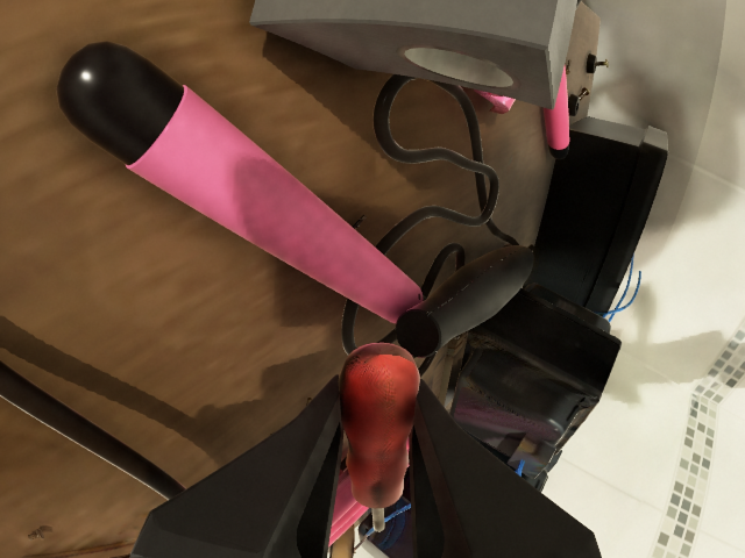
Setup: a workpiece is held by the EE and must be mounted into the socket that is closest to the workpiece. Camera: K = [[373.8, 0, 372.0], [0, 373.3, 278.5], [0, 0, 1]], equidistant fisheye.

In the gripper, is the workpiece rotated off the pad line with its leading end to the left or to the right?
Left
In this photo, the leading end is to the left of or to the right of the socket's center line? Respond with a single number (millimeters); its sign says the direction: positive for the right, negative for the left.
0
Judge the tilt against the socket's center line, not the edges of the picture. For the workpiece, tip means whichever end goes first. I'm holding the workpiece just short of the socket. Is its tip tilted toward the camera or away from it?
Toward the camera.
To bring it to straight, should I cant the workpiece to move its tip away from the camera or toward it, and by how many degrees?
Tip away from the camera, 5°
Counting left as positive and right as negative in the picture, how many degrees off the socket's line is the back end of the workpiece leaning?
-13°
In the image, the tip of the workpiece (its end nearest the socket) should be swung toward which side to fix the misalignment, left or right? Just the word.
right
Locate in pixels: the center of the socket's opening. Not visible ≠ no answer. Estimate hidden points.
(459, 68)
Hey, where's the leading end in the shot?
(379, 354)
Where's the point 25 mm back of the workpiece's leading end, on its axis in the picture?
(379, 422)
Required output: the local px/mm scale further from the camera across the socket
1.0
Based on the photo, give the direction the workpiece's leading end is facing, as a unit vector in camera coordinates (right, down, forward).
[-0.01, -0.91, -0.41]
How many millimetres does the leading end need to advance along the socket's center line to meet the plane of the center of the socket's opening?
71 mm
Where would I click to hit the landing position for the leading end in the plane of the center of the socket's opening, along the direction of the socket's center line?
(458, 67)
